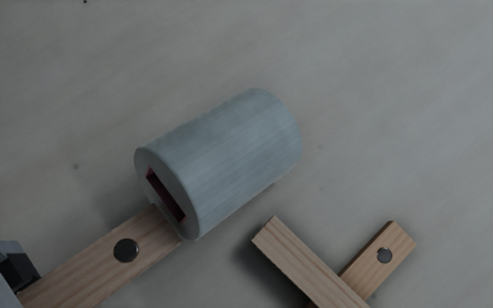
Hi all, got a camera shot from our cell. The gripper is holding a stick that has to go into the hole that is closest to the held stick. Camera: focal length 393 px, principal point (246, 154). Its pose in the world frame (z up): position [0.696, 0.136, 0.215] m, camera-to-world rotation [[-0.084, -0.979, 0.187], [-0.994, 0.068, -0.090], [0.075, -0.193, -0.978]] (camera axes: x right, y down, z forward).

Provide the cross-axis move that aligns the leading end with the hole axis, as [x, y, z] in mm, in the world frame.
[8.5, 1.0, 9.3]
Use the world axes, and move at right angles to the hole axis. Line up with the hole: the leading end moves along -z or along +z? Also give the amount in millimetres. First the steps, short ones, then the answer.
Move down in the image ≈ -8.9 mm, along [-0.86, -0.50, -0.11]
Move farther from the camera ≈ -9.0 mm, along [-0.10, 0.38, -0.92]
z: -8.9 × -0.11 + -9.0 × -0.92 = 9.3 mm
Answer: +z, 9.3 mm
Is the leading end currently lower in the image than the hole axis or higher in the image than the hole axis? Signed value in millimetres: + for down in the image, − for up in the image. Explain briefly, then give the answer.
Leading end at (167, 223), hole at (164, 195)
Gap along the axis ≈ 2.0 mm
Pushed straight in, it lands at (171, 220)
Its miss has a component of 24.4 px down in the image
Scale that way ≈ 2.75 px/mm
Offset = 24.4 / 2.75 = 8.9 mm
Answer: 8.9
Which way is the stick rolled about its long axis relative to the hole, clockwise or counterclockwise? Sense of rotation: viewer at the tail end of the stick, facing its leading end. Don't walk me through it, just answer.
Counterclockwise
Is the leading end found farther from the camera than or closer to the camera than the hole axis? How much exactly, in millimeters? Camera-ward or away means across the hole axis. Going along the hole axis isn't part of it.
Farther, 9.0 mm
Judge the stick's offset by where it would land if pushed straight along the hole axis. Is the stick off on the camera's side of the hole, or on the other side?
the other side
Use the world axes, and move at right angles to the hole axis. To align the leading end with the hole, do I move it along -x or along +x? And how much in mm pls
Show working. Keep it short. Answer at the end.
Move down in the image ≈ -8.9 mm, along [-0.86, -0.50, -0.11]
Move farther from the camera ≈ -9.0 mm, along [-0.10, 0.38, -0.92]
x: -8.9 × -0.86 + -9.0 × -0.1 = 8.6 mm
Answer: +x, 8.6 mm
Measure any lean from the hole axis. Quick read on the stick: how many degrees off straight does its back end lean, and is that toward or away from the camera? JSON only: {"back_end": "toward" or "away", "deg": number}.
{"back_end": "away", "deg": 7}
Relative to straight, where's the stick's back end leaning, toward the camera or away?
It's leaning away from the camera.
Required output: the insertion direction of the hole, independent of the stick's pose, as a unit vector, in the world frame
[0.50, -0.78, -0.37]
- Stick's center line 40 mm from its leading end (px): (66, 295)
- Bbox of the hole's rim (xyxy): [145, 166, 185, 223]
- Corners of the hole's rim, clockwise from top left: (150, 166), (185, 215), (179, 223), (145, 177)
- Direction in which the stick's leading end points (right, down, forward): [0.75, -0.52, 0.42]
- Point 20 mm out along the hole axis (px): (115, 227)
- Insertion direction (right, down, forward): [0.71, -0.47, 0.53]
